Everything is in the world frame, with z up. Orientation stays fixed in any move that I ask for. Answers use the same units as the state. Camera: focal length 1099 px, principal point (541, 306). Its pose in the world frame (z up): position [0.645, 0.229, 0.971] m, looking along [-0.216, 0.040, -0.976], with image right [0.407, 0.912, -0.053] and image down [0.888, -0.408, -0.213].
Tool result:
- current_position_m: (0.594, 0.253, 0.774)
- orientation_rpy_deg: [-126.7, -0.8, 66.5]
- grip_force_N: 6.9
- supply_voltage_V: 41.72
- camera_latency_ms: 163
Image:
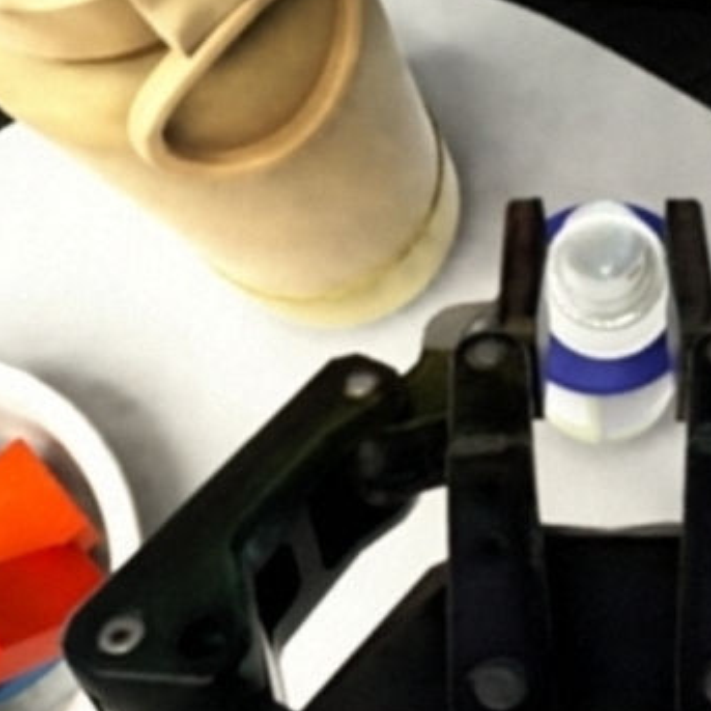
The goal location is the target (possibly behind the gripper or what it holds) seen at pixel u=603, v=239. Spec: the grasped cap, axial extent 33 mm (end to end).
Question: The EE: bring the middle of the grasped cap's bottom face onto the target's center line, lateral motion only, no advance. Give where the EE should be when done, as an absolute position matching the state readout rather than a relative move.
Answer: (0.583, 0.257, 0.774)
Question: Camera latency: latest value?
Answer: 163 ms
